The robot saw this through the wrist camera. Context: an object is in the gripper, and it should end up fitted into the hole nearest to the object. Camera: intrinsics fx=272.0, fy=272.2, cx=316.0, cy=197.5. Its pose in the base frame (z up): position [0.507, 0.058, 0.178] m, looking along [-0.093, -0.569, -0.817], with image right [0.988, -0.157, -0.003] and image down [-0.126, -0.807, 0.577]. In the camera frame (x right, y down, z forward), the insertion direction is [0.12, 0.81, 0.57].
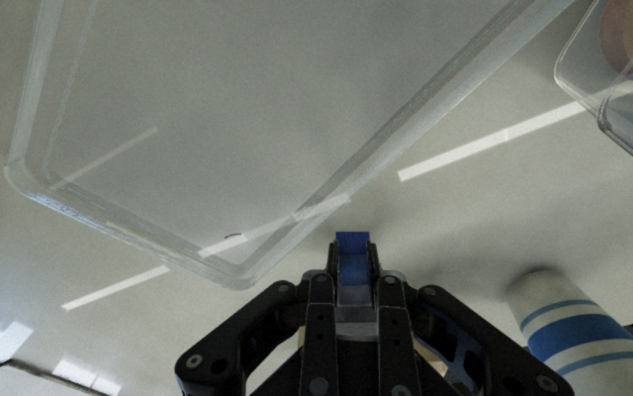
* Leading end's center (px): (355, 274)
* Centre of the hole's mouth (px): (355, 287)
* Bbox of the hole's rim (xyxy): [337, 271, 372, 304]
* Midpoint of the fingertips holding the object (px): (353, 253)
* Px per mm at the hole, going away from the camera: 1.2
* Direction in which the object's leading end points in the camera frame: [0.11, 0.89, 0.44]
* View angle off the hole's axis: 36.4°
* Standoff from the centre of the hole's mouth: 7.5 mm
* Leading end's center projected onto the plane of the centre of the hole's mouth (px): (355, 281)
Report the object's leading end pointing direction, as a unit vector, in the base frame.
[-0.04, -0.99, 0.16]
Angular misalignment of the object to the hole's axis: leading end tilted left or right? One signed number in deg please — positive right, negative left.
0.6
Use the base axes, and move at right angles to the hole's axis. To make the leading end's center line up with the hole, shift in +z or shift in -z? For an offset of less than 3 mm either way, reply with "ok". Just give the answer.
+z
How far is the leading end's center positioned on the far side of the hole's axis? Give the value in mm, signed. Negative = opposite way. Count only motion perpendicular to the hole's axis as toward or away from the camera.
5.1
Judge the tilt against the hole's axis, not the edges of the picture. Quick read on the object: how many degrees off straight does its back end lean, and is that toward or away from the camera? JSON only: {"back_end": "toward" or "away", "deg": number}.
{"back_end": "away", "deg": 9.1}
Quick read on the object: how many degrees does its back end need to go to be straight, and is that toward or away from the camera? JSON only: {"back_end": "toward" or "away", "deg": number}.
{"back_end": "toward", "deg": 9.1}
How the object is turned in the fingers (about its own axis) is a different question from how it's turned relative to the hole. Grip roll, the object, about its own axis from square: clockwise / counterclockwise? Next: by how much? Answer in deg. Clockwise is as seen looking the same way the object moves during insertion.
3.9° counterclockwise
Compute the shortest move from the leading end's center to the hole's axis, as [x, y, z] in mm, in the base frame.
[-0.7, 0.0, 5.1]
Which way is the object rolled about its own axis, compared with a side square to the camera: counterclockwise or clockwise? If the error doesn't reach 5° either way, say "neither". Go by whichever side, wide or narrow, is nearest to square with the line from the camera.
neither
